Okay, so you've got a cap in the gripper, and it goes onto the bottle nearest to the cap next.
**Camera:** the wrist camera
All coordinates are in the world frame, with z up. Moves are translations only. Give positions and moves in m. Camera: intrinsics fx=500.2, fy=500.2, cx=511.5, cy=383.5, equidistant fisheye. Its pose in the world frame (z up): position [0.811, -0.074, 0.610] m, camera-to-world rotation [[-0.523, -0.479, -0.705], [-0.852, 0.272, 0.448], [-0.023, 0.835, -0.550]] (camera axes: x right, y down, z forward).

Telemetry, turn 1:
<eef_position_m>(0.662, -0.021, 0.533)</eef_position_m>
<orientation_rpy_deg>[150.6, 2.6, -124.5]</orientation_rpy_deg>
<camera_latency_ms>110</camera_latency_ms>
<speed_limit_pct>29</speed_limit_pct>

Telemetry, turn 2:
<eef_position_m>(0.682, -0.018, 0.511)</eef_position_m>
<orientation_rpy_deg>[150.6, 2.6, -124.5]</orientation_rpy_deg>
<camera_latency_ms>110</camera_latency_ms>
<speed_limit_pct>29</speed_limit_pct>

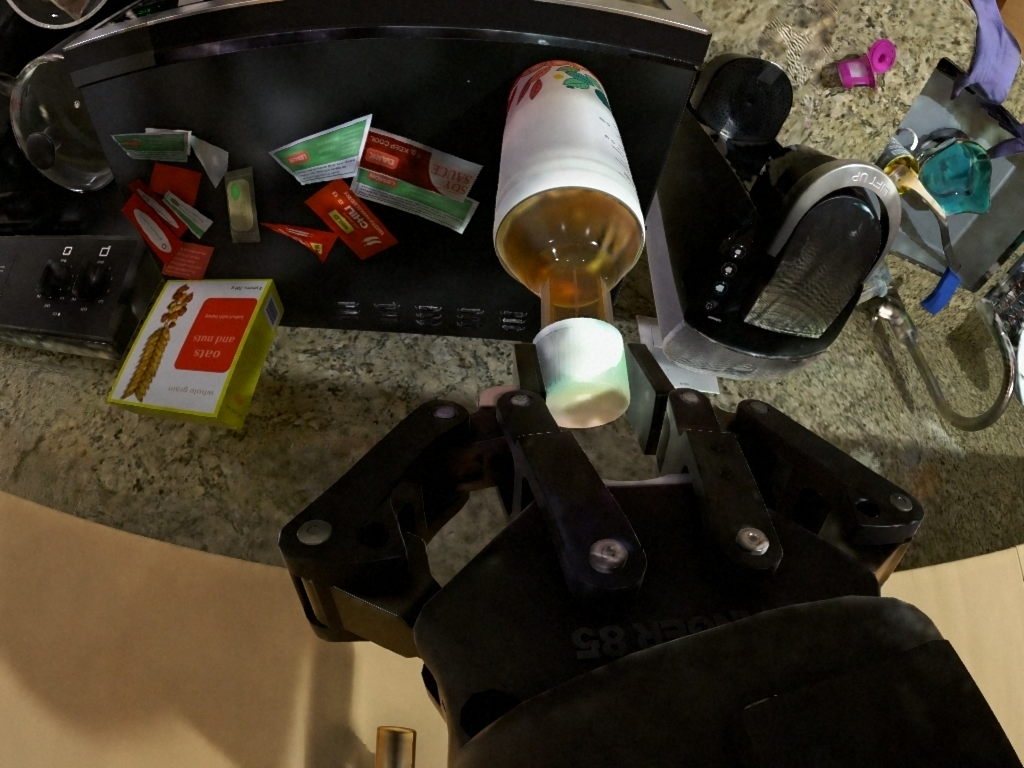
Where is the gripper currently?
(0.682, -0.018, 0.511)

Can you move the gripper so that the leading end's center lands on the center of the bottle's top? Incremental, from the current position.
(-0.004, 0.001, -0.008)

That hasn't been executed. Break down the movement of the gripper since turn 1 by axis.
(0.020, 0.003, -0.022)
